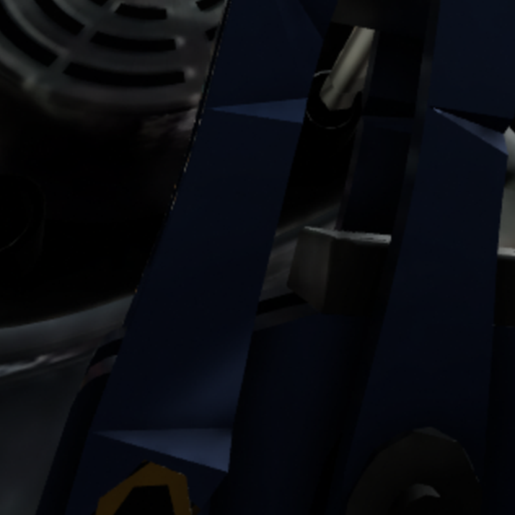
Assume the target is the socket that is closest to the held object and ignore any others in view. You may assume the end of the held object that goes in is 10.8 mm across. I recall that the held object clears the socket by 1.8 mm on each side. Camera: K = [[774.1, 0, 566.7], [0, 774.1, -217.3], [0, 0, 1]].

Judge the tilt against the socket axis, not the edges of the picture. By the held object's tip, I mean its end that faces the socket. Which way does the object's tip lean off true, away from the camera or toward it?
Away
